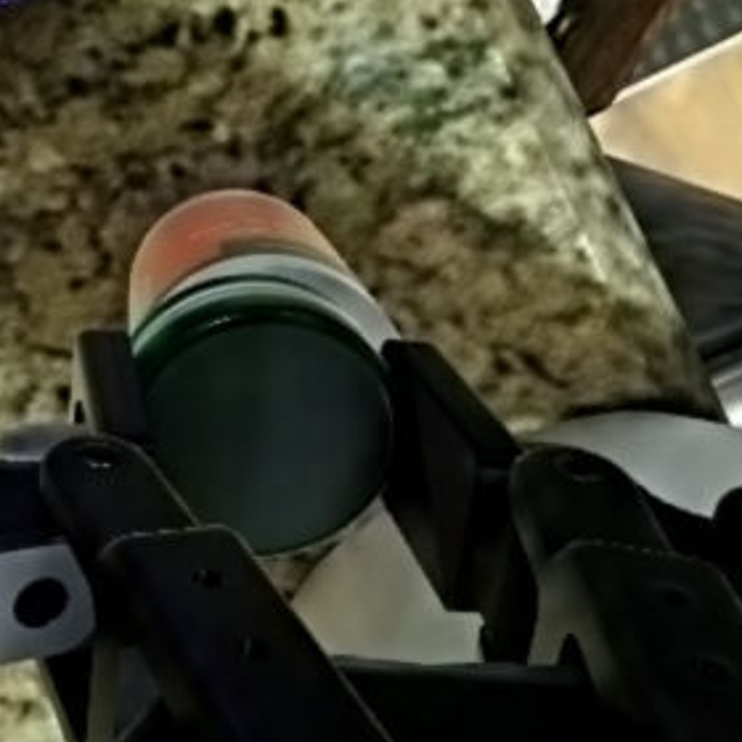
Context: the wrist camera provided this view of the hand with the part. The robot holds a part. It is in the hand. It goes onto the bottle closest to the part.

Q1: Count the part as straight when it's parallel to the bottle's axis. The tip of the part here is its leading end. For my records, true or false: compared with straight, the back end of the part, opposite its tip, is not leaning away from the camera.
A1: False
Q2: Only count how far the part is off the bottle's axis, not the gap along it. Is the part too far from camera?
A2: No
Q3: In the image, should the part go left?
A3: No
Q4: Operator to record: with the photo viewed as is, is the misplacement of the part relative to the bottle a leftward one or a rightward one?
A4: Leftward
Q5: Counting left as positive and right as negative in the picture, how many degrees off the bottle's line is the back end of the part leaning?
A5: -2.6°
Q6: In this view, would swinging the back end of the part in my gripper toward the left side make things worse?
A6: No
